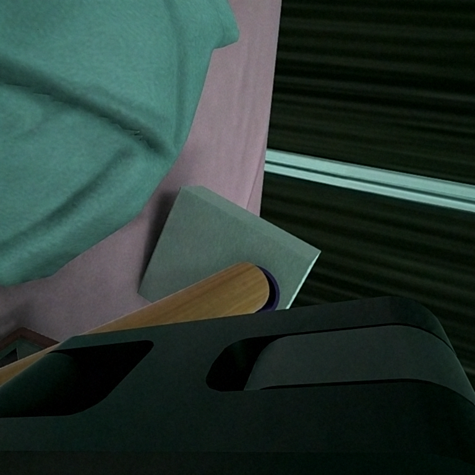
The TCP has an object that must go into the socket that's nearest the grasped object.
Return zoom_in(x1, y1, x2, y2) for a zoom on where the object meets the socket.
zoom_in(150, 200, 320, 370)
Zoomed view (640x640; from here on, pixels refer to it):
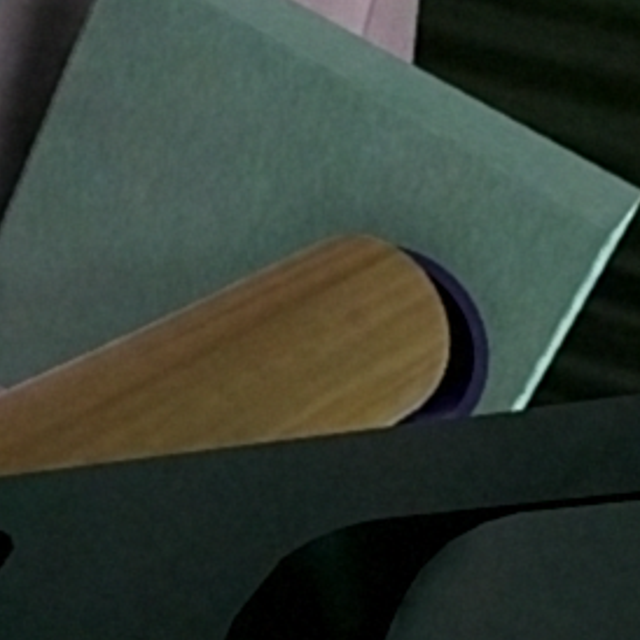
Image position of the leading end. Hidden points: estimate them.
(369, 323)
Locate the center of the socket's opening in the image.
(385, 348)
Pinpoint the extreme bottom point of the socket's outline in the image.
(384, 435)
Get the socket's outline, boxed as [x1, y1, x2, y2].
[300, 259, 473, 436]
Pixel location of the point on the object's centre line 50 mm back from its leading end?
(148, 451)
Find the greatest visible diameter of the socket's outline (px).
184 px
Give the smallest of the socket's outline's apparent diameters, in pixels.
166 px
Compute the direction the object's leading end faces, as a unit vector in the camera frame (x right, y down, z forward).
[0.52, -0.18, 0.84]
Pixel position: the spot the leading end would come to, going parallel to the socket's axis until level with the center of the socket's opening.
(399, 298)
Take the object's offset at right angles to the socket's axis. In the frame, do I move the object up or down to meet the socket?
down
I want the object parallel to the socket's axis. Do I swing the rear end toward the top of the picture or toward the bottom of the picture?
up
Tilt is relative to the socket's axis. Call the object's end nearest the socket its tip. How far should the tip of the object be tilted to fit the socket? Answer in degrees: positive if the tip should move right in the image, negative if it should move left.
-11°
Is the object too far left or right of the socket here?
right
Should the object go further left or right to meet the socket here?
left
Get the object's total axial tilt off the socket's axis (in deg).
11 degrees
